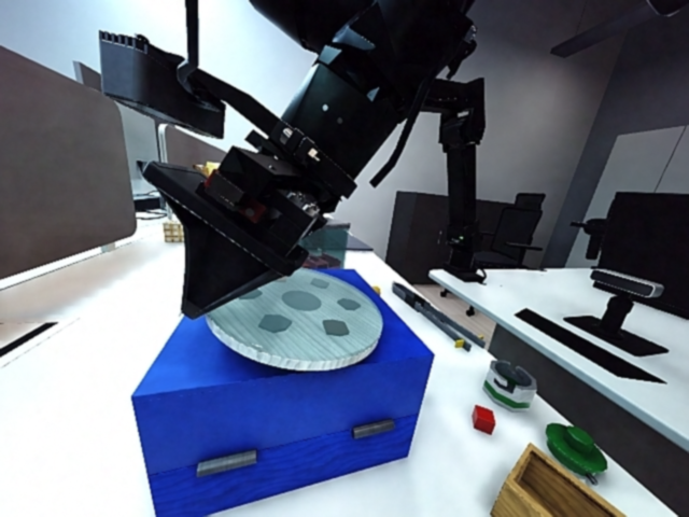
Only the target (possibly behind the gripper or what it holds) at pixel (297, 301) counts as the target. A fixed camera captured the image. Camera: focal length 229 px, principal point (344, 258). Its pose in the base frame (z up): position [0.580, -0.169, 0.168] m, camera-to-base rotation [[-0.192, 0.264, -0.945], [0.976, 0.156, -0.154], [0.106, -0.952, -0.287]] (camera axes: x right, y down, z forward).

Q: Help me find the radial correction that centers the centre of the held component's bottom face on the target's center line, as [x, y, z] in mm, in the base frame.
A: [-30.0, -13.6, 0.0]

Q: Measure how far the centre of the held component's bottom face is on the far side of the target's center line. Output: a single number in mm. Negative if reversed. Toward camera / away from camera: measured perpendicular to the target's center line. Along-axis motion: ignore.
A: -33

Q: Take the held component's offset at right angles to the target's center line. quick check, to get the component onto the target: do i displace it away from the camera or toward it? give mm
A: away from the camera, 33 mm

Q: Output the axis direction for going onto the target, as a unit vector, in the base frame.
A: [0.00, 0.00, -1.00]

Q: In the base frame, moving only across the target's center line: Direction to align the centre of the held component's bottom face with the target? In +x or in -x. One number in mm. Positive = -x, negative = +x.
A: 30

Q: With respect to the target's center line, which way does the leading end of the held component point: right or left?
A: left

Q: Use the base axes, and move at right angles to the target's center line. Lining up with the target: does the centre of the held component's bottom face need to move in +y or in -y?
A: -y

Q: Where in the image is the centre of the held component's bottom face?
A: (300, 307)

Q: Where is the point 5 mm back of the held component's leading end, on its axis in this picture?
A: (301, 301)

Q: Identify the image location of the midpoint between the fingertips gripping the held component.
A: (229, 286)

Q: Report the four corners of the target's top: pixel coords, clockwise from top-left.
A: (213, 268), (354, 268), (436, 354), (128, 397)

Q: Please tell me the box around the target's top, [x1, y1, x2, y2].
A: [128, 268, 436, 397]

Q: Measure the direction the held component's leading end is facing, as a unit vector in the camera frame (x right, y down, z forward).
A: [-0.26, 0.93, 0.26]

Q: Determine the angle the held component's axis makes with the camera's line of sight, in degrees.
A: 60.5

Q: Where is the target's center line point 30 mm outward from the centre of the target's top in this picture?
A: (299, 270)

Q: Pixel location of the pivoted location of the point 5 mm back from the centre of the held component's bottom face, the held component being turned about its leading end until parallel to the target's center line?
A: (300, 301)

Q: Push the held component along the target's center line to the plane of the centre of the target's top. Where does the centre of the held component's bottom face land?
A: (299, 321)

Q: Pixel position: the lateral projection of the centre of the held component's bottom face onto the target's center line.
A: (298, 288)

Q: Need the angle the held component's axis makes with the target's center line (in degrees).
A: 9.3
